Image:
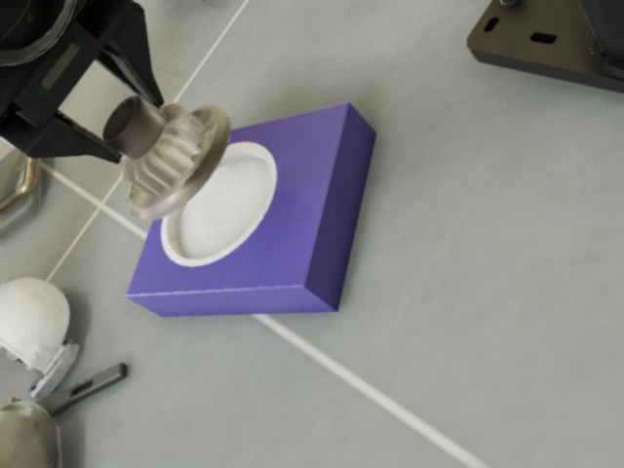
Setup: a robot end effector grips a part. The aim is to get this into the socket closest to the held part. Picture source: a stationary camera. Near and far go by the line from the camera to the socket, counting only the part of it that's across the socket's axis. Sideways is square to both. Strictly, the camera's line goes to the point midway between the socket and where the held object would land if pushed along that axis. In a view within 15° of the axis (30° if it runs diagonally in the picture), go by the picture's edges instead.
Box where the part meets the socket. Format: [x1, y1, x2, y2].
[80, 50, 350, 320]
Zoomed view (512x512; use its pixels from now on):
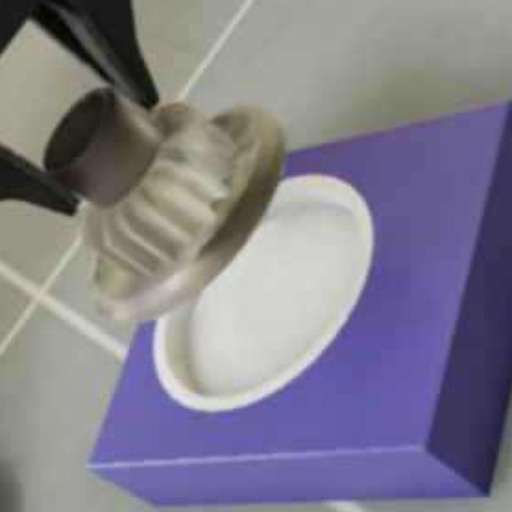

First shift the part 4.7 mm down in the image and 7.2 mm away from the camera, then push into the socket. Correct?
No. Tilt the part's tail end 8.1° toward the camera, pivoting on its leading end. Then make that move, and push it straight in.
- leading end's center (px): [193, 219]
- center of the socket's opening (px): [258, 289]
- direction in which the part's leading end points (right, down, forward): [0.63, 0.52, 0.58]
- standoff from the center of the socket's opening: 40.1 mm
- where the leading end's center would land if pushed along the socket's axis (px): [277, 285]
